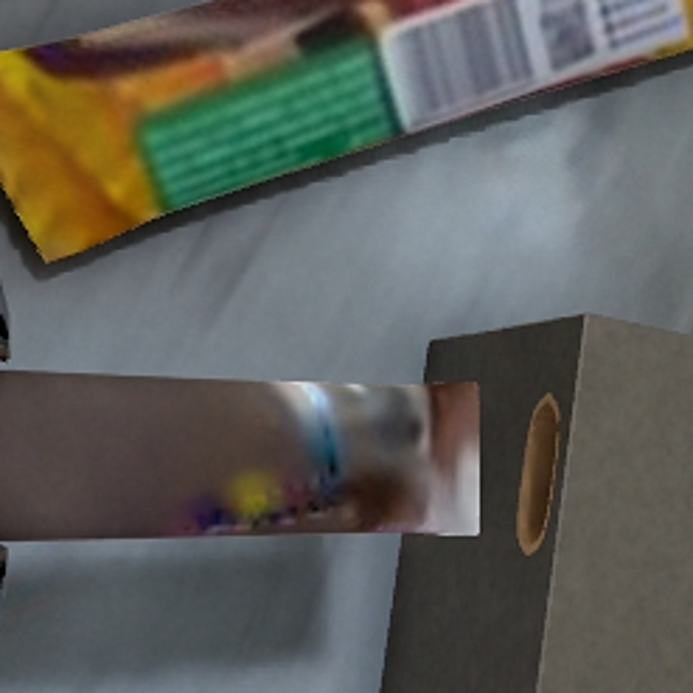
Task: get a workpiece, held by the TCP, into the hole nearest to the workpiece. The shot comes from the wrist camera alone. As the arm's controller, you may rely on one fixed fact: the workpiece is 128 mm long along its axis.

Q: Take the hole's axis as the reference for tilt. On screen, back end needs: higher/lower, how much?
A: Higher, 7°
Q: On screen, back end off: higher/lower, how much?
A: Lower, 7°
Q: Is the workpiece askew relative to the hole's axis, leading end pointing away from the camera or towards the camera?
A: Away
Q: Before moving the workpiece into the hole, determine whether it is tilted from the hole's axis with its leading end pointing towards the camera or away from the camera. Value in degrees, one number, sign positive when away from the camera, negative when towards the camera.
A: 10
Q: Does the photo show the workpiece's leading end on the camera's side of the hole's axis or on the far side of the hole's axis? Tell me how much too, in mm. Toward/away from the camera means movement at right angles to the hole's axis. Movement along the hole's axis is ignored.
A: Camera's side, 15 mm
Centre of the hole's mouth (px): (538, 473)
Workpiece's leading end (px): (478, 458)
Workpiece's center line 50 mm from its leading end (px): (155, 455)
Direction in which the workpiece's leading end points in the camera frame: [0.78, 0.03, 0.62]
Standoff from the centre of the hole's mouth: 18 mm
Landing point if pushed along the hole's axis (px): (583, 476)
